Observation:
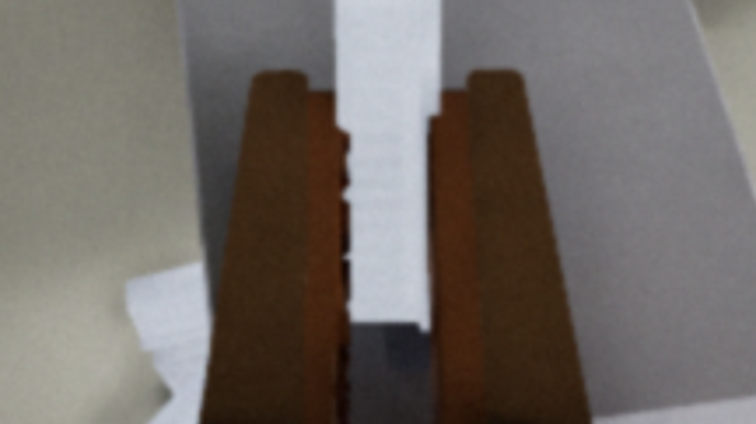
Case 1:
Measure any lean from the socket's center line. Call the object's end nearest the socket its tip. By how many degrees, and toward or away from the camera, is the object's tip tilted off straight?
17 degrees, toward the camera.

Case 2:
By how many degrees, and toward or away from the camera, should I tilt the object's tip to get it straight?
17 degrees, away from the camera.

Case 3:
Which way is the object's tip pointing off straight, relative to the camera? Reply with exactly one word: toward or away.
toward

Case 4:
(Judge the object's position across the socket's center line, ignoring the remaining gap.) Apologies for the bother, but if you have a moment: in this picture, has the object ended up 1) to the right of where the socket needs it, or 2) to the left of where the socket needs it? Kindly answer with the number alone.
2

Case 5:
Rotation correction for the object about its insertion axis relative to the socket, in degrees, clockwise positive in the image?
-9

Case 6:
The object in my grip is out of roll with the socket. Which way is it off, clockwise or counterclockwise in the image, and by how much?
Clockwise, by 9°.
